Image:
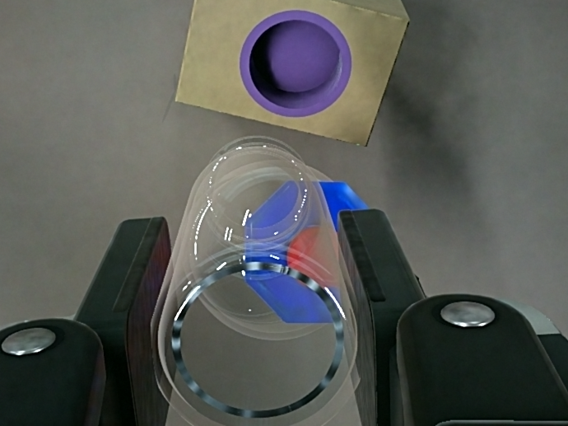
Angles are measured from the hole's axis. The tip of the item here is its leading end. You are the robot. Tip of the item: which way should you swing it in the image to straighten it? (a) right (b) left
a
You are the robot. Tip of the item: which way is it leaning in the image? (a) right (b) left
b
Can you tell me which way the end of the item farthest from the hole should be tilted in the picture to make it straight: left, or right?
Left
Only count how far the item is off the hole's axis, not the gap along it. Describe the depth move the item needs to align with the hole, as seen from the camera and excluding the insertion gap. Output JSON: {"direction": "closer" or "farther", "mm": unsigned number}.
{"direction": "closer", "mm": 2.4}
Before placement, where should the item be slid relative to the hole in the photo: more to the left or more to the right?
It should be slid more to the right.
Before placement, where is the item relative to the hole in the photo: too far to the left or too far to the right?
It's too far to the left.
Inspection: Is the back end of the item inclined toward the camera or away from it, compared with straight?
The back end is inclined 13° toward the camera.
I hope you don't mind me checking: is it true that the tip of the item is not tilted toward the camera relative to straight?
Yes
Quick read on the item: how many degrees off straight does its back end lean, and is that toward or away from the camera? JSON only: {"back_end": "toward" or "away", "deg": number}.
{"back_end": "toward", "deg": 13}
